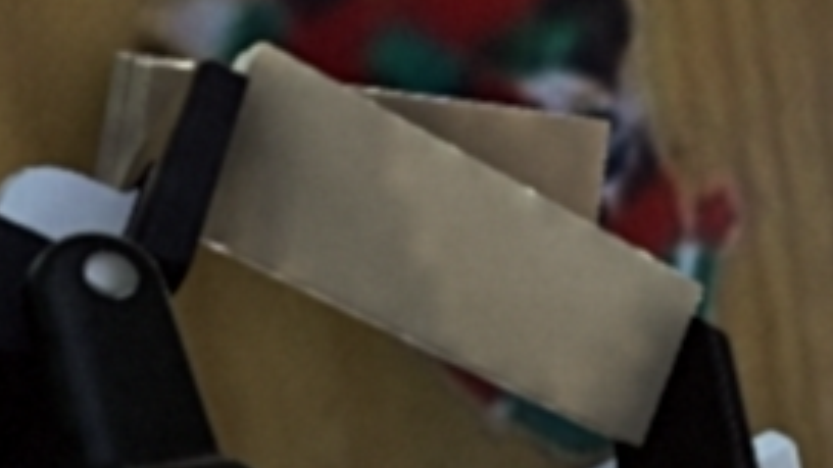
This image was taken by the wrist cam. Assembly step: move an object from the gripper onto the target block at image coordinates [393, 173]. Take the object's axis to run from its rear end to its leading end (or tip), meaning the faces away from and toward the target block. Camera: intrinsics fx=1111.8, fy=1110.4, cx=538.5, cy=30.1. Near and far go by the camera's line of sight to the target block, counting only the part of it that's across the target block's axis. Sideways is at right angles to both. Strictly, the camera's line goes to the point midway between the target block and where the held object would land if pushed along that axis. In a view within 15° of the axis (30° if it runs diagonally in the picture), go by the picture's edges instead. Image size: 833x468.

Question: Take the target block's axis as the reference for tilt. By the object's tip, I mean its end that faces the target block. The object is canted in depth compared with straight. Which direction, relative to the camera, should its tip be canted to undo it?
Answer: Toward the camera
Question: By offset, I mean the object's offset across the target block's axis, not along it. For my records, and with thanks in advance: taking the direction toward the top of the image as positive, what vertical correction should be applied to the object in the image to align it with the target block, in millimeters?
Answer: +8.8 mm
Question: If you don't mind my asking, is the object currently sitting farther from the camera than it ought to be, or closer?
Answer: farther
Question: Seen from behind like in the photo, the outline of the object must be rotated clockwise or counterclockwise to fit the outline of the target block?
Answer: counterclockwise
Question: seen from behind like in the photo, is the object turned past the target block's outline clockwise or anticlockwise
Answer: clockwise
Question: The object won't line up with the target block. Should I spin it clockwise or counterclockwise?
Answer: Spin it 22° counterclockwise.
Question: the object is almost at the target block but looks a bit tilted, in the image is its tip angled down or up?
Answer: its tip is angled down.
